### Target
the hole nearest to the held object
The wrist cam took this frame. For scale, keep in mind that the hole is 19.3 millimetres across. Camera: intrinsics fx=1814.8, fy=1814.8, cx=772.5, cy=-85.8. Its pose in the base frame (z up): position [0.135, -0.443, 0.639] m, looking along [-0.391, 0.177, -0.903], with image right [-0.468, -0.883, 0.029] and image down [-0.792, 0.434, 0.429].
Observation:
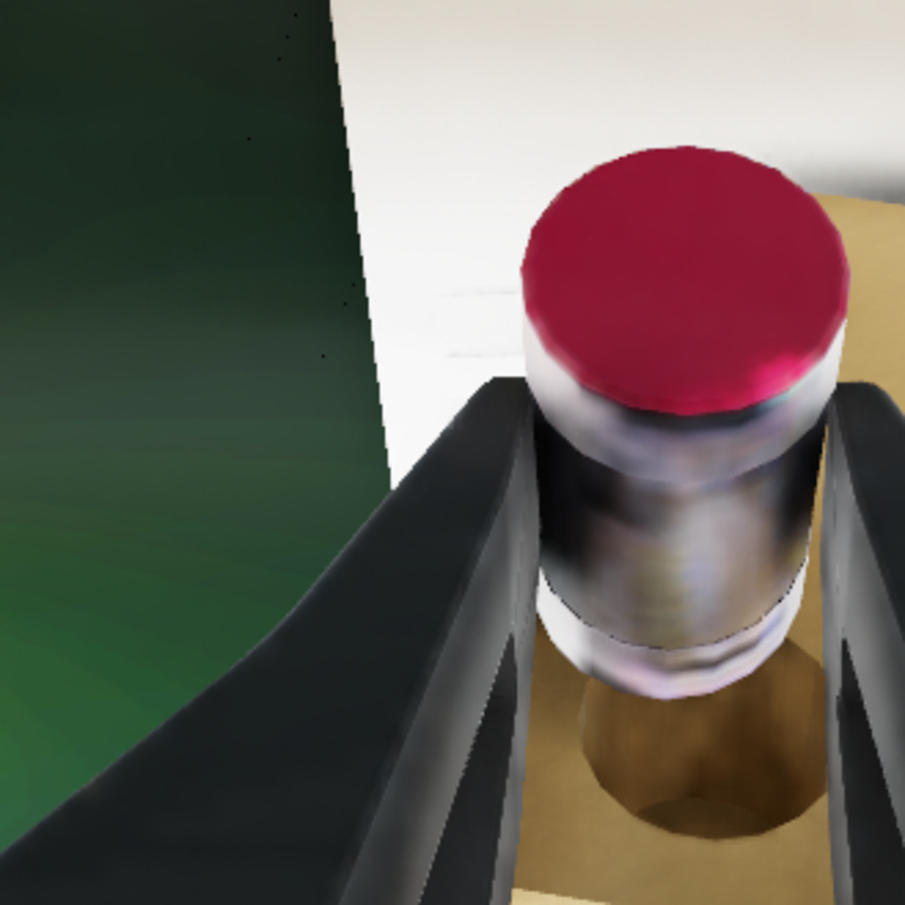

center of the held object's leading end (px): (668, 568)
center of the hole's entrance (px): (713, 720)
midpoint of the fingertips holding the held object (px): (683, 455)
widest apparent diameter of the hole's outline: 269 px
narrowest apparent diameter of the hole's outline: 222 px
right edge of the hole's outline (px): (847, 731)
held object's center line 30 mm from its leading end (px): (684, 306)
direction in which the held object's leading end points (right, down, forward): [-0.07, 0.75, 0.66]
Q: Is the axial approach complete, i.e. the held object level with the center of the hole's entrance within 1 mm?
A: no
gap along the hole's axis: 14.3 mm
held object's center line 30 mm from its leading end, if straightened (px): (696, 206)
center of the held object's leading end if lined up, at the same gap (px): (727, 573)
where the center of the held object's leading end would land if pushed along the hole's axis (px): (656, 715)
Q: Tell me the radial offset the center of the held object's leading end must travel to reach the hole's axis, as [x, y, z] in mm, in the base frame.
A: [-2.2, -3.5, 0.3]
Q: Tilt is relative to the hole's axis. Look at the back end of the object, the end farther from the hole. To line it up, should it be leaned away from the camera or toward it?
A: Away
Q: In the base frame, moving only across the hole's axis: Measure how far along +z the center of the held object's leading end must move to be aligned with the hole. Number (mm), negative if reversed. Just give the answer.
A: 0.3
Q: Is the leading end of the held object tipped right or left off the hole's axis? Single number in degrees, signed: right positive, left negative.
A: 0.1
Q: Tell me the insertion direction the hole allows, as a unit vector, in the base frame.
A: [-0.84, 0.54, 0.00]
